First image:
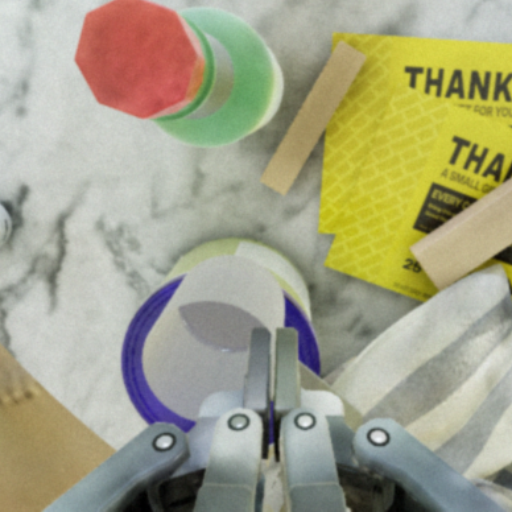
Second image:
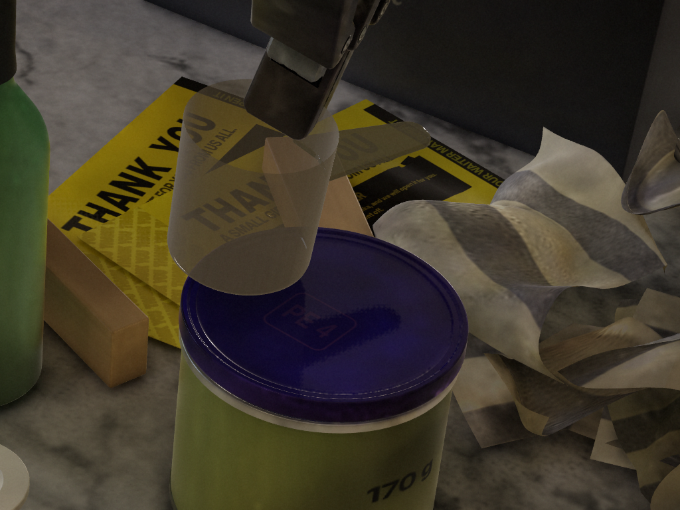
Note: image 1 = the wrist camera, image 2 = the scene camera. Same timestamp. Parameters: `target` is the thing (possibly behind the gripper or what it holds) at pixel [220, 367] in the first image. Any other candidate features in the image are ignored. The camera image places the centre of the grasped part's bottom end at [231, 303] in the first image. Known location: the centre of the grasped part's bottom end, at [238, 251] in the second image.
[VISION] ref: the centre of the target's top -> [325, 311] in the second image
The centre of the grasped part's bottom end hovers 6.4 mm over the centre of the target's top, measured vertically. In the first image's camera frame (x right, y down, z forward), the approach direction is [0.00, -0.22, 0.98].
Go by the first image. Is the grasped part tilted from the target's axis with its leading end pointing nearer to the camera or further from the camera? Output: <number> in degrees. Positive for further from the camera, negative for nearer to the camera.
-5
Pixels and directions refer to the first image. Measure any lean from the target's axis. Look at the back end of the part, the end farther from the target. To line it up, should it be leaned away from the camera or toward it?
Toward it
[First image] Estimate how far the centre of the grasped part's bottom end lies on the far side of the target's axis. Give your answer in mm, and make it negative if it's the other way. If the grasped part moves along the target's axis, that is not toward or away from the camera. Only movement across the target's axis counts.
-32.3
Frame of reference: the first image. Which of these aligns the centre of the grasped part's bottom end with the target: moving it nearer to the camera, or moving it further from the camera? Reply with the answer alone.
Further
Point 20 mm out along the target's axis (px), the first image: [214, 391]
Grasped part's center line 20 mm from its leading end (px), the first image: [224, 325]
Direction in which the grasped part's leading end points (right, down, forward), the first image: [0.03, -0.29, 0.96]
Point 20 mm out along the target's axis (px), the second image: [332, 257]
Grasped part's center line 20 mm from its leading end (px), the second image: [247, 199]
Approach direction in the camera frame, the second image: [-0.11, 0.81, 0.57]
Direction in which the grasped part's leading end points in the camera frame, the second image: [-0.17, 0.77, 0.62]
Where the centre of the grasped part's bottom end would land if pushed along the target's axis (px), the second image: [236, 268]
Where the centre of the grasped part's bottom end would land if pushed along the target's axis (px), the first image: [233, 297]
